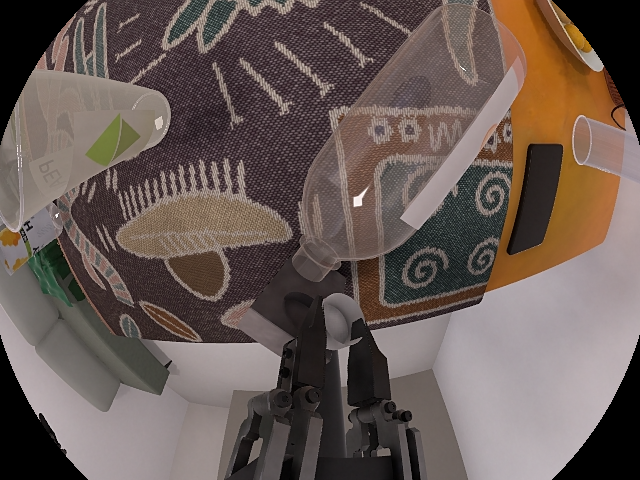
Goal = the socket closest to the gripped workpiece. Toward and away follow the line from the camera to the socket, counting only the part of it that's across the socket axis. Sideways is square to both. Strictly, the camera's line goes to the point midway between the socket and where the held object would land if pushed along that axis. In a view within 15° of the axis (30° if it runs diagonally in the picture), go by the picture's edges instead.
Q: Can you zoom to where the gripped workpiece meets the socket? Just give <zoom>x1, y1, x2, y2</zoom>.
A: <zoom>210, 270, 370, 430</zoom>
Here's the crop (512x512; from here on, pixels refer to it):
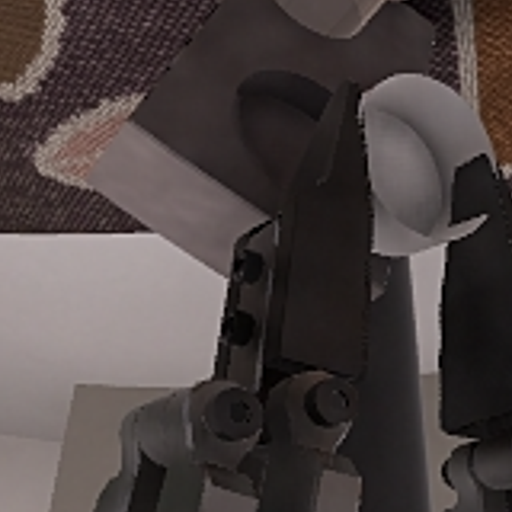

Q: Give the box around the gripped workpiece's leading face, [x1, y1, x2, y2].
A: [311, 103, 445, 258]

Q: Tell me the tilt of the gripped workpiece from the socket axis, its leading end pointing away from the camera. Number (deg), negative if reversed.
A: 15

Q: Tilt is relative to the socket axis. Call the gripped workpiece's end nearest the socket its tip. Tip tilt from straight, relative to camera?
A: 15° away from the camera.

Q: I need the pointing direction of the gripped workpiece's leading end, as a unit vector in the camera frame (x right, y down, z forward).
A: [-0.56, 0.55, 0.63]

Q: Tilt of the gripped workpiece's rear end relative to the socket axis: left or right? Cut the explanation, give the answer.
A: right

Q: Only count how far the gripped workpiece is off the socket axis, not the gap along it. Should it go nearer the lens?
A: No

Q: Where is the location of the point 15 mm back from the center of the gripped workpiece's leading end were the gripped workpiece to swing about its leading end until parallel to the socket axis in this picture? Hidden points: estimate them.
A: [430, 134]

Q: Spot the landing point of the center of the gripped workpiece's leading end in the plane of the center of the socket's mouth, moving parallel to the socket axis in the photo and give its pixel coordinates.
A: [361, 197]

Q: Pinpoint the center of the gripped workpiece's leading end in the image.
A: [382, 178]

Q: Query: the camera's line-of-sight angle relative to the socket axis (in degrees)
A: 52 degrees

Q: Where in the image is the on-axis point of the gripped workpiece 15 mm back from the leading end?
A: [430, 155]

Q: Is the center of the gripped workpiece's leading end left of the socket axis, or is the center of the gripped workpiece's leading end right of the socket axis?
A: right

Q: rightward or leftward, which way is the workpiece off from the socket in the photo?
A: rightward
